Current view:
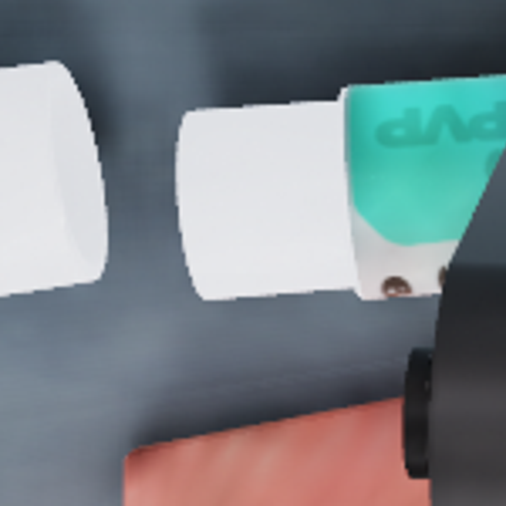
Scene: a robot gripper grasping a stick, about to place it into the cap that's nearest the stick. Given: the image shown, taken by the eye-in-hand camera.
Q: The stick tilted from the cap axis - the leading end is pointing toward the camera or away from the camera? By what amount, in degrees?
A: Away, 4°
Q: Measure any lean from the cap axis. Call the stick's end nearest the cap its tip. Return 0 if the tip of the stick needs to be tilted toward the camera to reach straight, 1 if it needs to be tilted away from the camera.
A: 0
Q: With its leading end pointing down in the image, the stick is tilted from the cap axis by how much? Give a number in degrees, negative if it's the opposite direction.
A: -4
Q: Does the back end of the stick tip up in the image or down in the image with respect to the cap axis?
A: Down
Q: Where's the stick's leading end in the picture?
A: (198,205)
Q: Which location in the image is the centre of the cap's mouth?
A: (78,171)
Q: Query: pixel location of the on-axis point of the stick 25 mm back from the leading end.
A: (434,187)
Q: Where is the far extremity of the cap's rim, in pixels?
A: (98,170)
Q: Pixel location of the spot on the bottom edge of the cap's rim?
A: (95,266)
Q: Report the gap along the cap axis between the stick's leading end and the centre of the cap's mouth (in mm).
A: 11.8 mm
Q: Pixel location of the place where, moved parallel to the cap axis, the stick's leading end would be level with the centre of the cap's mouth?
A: (84,223)
